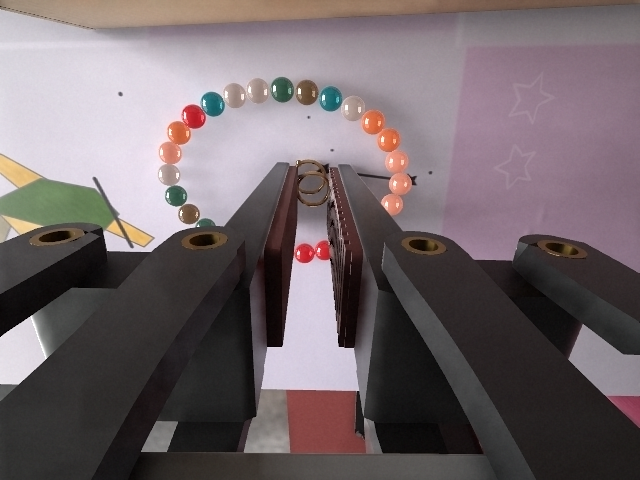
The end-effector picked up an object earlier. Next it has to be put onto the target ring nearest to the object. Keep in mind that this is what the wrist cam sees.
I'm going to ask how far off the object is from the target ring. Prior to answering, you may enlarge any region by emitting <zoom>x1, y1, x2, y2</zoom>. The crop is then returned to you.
<zoom>260, 150, 360, 250</zoom>
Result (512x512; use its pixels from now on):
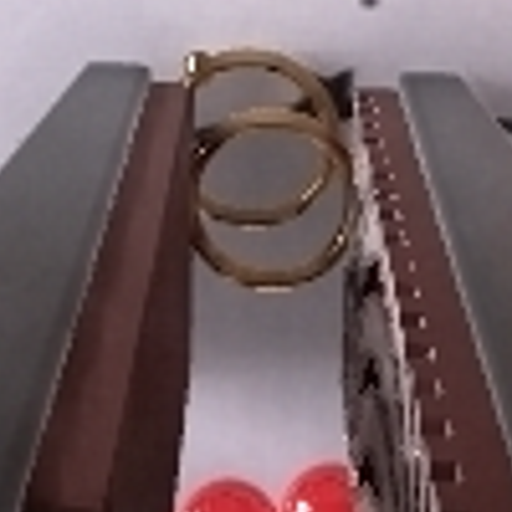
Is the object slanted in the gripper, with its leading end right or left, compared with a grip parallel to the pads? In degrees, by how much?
Unclear from this view: somewhere between 11 degrees left and 23 degrees right. A closer look or another angle would help.
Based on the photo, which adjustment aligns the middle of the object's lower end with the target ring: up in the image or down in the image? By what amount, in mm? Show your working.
Leading end at (276, 194), target ring at (245, 137)
Gap along the axis ≈ 1.6 mm
Pushed straight on, it lands at (277, 188)
Its miss has a component of 50.2 px down in the image
Scale that way ≈ 14.15 px/mm
Offset = 50.2 / 14.15 = 3.5 mm
=> Up, 3.5 mm
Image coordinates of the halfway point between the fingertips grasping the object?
(269, 241)
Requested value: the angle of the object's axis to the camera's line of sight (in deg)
15 degrees
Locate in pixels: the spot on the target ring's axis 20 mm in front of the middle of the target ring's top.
(219, 213)
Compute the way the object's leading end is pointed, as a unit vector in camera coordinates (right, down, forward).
[-0.02, -0.40, 0.92]
